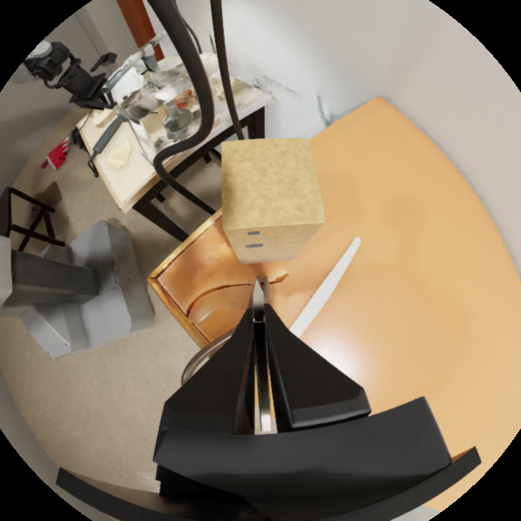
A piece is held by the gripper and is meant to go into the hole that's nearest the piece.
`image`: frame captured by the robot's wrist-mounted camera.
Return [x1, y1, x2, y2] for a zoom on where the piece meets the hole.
[190, 220, 320, 350]
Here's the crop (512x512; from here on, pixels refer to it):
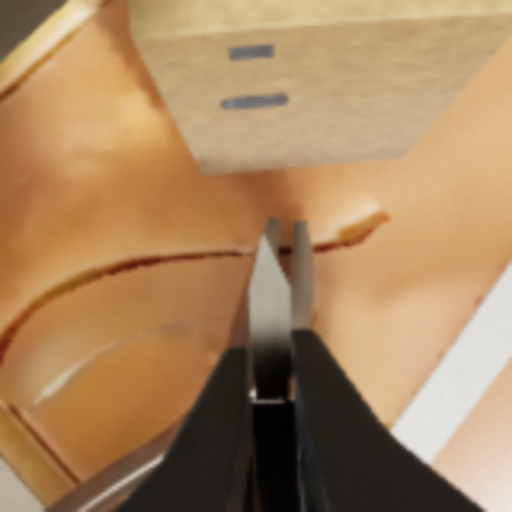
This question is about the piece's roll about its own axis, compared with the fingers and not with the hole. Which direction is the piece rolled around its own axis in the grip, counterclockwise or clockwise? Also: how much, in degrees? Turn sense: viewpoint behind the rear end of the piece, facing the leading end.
Hard to tell from this view: probably between 20° clockwise and 11° counterclockwise. A closer look or another angle would help.
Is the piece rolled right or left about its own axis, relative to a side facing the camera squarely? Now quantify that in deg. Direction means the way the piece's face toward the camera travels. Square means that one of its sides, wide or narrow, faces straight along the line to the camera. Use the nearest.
Hard to tell from this view: somewhere between 3° left and 28° right. A closer look or another angle would help.
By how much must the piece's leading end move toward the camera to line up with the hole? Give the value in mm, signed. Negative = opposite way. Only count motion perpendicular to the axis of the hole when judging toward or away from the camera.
6
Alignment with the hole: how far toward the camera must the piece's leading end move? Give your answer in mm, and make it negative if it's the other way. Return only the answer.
6
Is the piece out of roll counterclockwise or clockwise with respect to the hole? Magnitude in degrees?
Can't tell exactly from this view: probably between 16° clockwise and 15° counterclockwise. A closer look or another angle would help.
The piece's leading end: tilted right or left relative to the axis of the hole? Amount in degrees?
right, 1°
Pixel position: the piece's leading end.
(263, 233)
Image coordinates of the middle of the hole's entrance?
(255, 102)
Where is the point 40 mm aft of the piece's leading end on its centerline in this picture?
(279, 506)
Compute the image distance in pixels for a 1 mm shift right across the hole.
7.2
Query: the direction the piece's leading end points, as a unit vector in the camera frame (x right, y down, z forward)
[-0.06, -0.99, 0.14]
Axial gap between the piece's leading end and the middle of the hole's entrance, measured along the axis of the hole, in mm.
18 mm
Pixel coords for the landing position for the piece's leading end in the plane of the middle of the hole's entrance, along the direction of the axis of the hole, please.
(253, 112)
